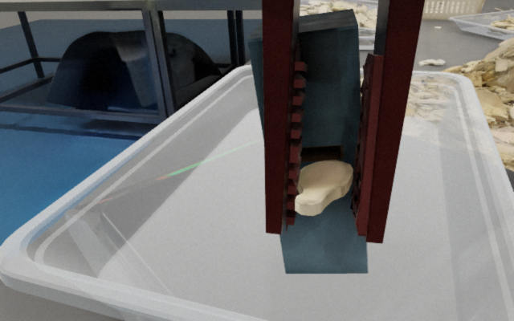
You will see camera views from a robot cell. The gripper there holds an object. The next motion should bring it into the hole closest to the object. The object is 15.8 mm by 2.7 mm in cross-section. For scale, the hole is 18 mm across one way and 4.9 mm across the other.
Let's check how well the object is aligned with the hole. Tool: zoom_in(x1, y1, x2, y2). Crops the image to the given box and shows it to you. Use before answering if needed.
zoom_in(250, 120, 430, 300)
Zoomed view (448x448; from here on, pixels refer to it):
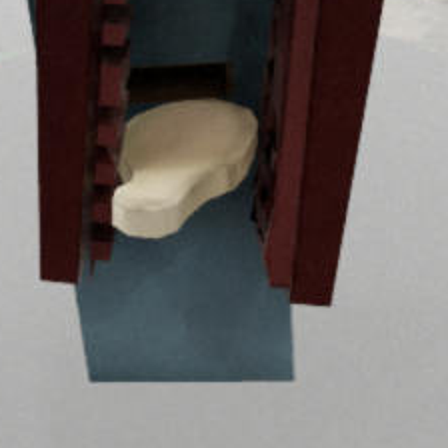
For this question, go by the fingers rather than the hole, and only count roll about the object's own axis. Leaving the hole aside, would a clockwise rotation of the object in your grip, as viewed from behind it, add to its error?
No
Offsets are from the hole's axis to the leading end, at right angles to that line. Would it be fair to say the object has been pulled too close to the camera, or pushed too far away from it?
pushed
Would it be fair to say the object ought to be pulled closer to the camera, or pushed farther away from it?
pulled
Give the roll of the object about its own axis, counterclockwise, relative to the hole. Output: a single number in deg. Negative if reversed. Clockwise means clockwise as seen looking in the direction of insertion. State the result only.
2
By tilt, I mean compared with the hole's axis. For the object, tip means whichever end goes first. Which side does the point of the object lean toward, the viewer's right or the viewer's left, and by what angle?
The viewer's right, 7°
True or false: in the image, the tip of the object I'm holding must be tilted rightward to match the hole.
False
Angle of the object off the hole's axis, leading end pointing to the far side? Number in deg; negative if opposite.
10
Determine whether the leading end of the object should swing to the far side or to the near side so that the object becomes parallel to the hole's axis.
near side
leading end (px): (196, 109)
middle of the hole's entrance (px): (155, 84)
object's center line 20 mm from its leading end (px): (173, 167)
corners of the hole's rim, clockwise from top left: (82, 72), (226, 62), (228, 96), (86, 105)
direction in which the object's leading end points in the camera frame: [0.28, -0.30, 0.91]
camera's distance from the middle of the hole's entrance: 12.8 cm
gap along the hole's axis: 2 mm
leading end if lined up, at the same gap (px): (154, 93)
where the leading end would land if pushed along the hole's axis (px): (196, 100)
